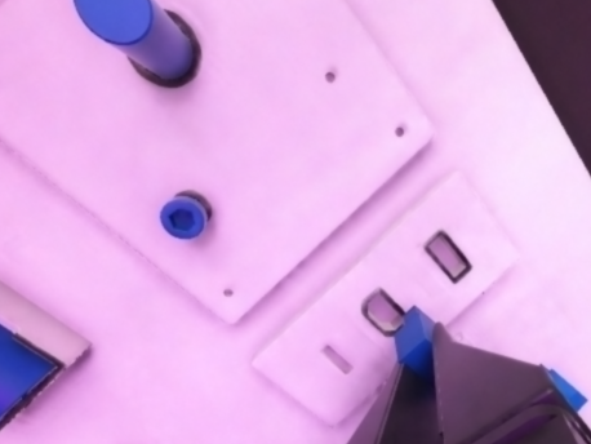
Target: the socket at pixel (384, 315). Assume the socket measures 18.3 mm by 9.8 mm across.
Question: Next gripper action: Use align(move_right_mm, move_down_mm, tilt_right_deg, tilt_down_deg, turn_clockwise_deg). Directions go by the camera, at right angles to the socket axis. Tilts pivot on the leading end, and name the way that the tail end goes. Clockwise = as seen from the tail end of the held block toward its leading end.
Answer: align(-8.3, 5.9, 7, -11, 6)
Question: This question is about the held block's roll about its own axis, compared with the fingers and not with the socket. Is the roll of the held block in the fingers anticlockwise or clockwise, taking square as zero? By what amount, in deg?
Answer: 5 deg anticlockwise
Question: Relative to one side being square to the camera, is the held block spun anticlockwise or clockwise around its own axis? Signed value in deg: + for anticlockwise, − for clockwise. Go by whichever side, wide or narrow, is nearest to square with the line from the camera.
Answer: +30
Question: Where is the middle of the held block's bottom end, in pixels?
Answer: (422, 324)
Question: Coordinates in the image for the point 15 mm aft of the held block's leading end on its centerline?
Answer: (428, 347)
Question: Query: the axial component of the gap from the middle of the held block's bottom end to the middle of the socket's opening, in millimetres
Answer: 30.0
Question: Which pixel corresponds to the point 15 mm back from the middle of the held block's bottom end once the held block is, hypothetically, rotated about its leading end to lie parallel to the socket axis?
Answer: (434, 340)
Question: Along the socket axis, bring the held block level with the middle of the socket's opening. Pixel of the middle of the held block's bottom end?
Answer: (403, 300)
